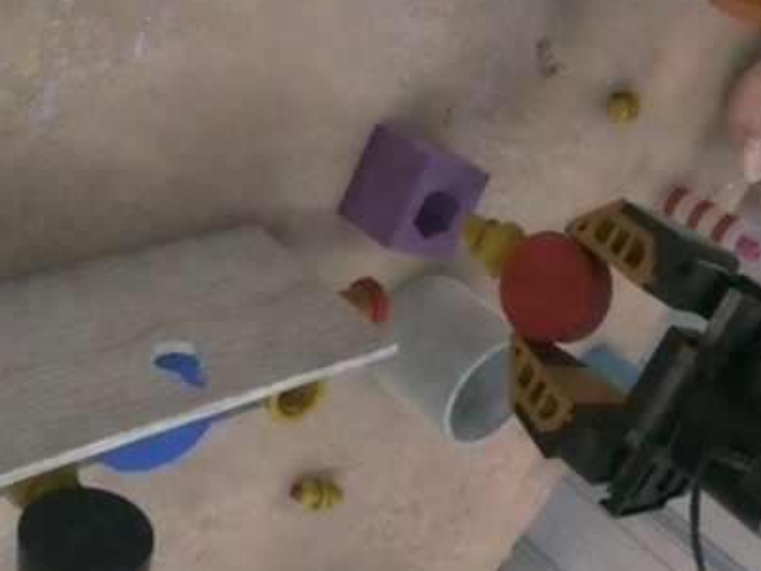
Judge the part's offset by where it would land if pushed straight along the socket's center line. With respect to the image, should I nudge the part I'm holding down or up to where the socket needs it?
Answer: down
